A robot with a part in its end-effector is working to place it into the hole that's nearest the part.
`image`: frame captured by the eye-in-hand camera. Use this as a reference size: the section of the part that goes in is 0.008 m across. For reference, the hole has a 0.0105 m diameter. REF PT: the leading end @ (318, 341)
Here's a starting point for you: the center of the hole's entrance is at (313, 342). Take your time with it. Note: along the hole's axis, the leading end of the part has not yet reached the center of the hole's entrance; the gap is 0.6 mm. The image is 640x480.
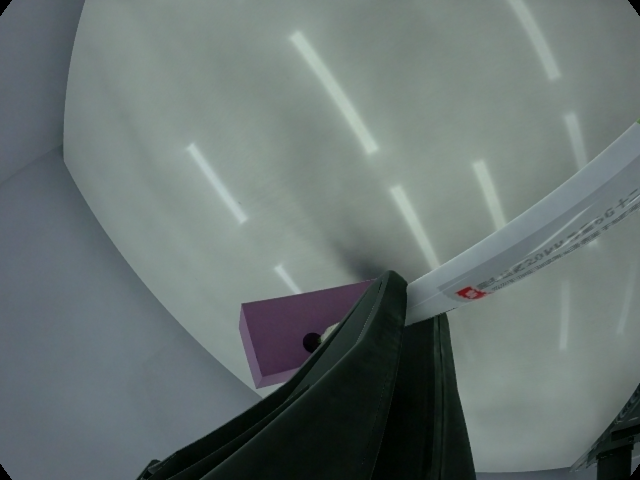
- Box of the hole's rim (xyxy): [302, 332, 324, 353]
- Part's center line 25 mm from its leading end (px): (344, 331)
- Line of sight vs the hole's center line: 25.9°
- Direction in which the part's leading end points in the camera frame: [-0.39, 0.46, 0.80]
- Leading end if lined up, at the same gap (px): (314, 342)
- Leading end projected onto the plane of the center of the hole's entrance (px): (318, 341)
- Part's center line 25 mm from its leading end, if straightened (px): (337, 318)
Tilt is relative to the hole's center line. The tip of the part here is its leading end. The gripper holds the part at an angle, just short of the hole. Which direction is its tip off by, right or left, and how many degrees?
Left, 6.5 degrees
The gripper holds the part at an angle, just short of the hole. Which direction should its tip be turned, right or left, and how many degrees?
Right, 6.5 degrees
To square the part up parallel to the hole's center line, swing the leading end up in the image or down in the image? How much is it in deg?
Down, 11.7°
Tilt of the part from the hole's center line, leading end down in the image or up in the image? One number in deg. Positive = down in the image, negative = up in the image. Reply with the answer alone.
-11.7
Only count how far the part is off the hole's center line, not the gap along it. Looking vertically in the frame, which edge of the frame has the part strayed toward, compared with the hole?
The top edge
